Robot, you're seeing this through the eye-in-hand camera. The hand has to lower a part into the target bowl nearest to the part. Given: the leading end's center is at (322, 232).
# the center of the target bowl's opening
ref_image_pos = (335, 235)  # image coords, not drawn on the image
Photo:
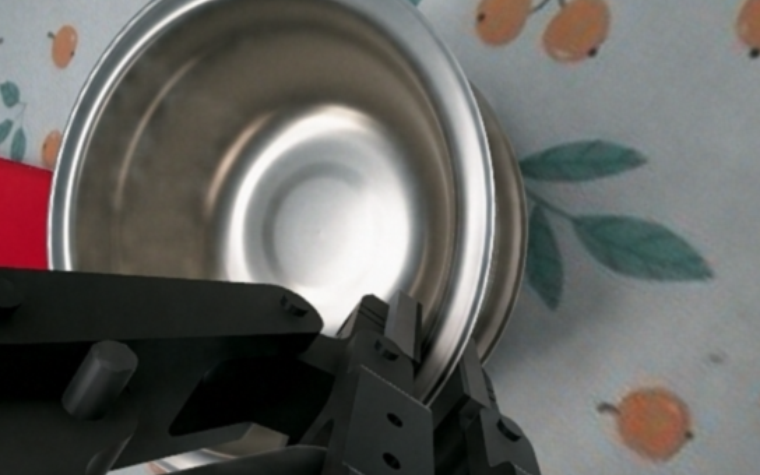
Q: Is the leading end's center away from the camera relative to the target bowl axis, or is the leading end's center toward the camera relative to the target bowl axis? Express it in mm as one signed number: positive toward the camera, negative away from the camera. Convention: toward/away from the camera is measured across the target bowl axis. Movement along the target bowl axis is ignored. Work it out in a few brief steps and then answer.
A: Leading end at (322, 232), target bowl at (335, 235)
Gap along the axis ≈ 16.1 mm
Pushed straight in, it lands at (351, 235)
Its miss has a component of 15.6 px toward the camera
Scale that way ≈ 2.47 px/mm
Offset = 15.6 / 2.47 = 6.3 mm
Answer: 6.3
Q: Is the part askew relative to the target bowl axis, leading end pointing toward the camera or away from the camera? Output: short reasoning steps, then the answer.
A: If it were straight, the part would be seen about 36° from end-on
It's seen about 31° from end-on
Its tail end leans 36 - 31 = 5° toward the camera, so its leading end points away from the camera
Answer: away
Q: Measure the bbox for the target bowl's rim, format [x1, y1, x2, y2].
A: [209, 58, 501, 413]
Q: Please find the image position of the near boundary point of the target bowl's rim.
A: (503, 253)
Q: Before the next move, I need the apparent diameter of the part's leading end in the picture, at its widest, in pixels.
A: 229 px
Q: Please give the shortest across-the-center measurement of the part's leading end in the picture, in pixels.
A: 197 px
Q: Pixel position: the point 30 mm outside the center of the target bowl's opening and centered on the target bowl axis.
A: (277, 229)
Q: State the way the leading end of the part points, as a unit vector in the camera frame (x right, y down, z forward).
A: [0.42, 0.04, 0.91]
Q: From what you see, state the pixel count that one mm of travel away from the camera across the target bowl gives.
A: 2.4
